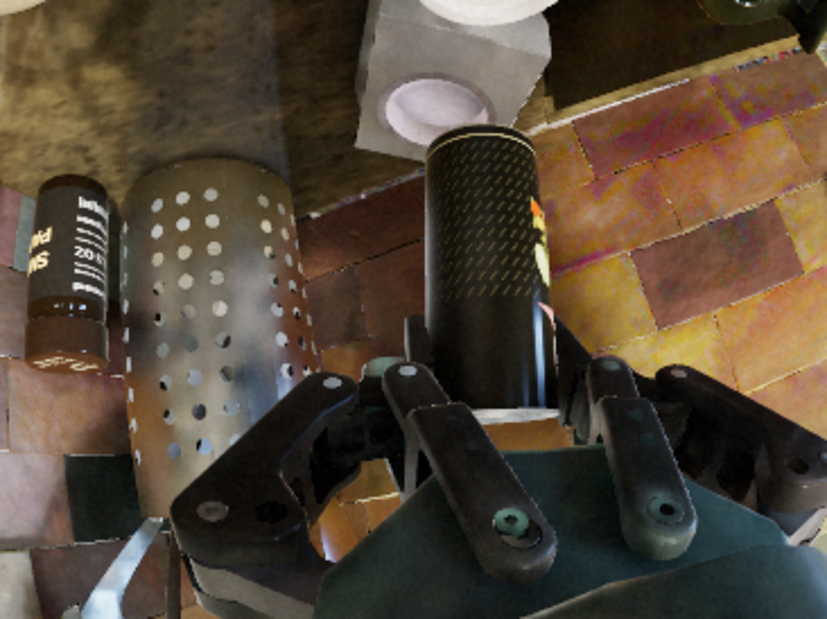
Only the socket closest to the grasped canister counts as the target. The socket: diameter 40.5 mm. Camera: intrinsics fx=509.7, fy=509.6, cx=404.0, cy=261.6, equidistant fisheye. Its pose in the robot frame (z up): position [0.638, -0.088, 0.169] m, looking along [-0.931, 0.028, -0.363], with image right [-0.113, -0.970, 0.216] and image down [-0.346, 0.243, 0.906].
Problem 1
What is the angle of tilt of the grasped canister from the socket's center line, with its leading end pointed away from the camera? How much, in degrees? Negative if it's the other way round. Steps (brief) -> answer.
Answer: Leading end at (480, 155)
50 mm back along its center line: (490, 287)
If it were straight, that would be at (471, 282)
The difference has a component of 4.3 px away from the camera
At about 1.3 px/mm, that's 4.3 / 1.3 = 3.3 mm
Its rear end leans asin(3.3 / 50) = 4° that way, so its leading end points towards the camera
=> -4
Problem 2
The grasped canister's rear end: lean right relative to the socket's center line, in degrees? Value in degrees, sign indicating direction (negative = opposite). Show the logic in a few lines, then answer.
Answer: Leading end at (480, 155)
50 mm back along its center line: (490, 287)
If it were straight, that would be at (471, 282)
The difference has a component of 19.3 px right
At about 3.17 px/mm, that's 19.3 / 3.17 = 6.1 mm
Its rear end leans asin(6.1 / 50) = 7° that way, so its leading end points left
=> 7
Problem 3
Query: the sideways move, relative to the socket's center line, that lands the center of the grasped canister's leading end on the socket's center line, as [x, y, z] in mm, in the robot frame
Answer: [-5.6, 17.5, -5.5]
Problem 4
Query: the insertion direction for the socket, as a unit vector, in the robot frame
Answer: [-0.10, -0.33, -0.94]
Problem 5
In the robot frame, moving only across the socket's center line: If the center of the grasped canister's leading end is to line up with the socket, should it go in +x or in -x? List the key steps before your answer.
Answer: Move right ≈ -17.9 mm, along [-0.07, -0.94, 0.34]
Move away from the camera ≈ 7.0 mm, along [-0.99, 0.10, 0.07]
x: -17.9 × -0.07 + 7.0 × -0.99 = -5.7 mm
=> -x
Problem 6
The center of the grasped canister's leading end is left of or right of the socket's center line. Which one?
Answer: right
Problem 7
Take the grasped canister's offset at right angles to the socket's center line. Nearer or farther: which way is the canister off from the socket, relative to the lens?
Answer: Nearer
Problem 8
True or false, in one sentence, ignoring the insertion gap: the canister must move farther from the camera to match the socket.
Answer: True, it must move farther from the camera.
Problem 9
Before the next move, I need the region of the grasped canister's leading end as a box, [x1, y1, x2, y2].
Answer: [425, 121, 534, 183]
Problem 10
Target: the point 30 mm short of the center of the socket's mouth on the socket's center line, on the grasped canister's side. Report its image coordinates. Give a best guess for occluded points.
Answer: (428, 176)
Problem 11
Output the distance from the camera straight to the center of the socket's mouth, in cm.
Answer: 20.5 cm
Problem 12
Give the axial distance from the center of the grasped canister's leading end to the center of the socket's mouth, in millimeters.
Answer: 23.4
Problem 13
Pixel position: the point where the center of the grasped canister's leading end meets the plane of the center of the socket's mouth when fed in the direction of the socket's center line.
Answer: (482, 108)
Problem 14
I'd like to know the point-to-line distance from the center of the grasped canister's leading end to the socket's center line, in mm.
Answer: 19.2
